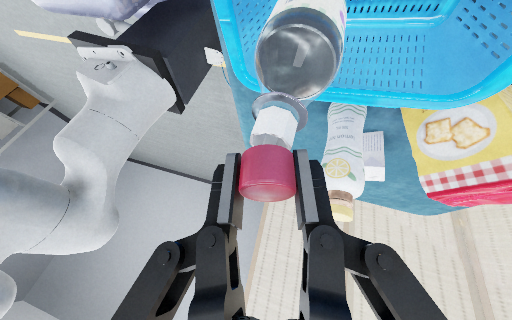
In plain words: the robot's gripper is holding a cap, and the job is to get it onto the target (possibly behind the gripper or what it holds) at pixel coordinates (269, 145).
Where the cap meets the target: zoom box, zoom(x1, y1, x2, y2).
zoom(210, 90, 320, 200)
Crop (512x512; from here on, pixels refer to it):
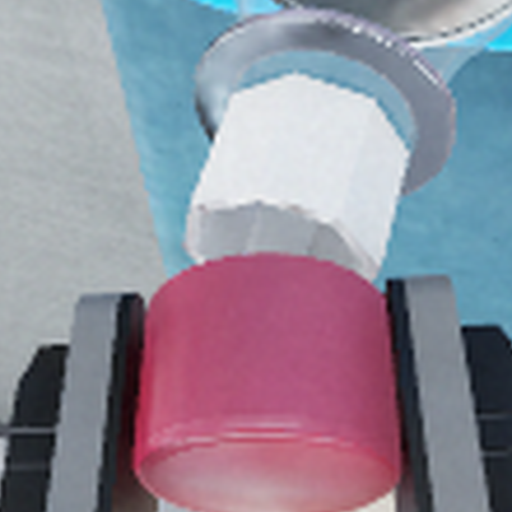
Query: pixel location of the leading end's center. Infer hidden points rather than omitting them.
(267, 323)
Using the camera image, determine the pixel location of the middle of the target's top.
(277, 257)
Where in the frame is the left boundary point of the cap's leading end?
(147, 312)
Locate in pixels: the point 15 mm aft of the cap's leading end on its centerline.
(266, 436)
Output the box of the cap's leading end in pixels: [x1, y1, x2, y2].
[147, 252, 389, 377]
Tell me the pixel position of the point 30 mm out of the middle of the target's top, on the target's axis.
(202, 498)
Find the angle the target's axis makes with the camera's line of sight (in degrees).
59
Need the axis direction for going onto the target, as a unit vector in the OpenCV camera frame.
[0.29, -0.85, 0.43]
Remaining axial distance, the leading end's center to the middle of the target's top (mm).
5.1 mm
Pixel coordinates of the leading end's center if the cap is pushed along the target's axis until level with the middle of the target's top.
(278, 288)
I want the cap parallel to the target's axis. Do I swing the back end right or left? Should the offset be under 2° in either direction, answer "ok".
Left
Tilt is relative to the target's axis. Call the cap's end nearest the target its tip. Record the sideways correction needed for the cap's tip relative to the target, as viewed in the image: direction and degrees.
Right, 14°
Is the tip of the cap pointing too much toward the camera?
No
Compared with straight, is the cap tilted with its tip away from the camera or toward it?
It's tilted with its tip away from the camera.
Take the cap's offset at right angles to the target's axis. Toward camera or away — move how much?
6.9 mm toward the camera.
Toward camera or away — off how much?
6.9 mm away from the camera.
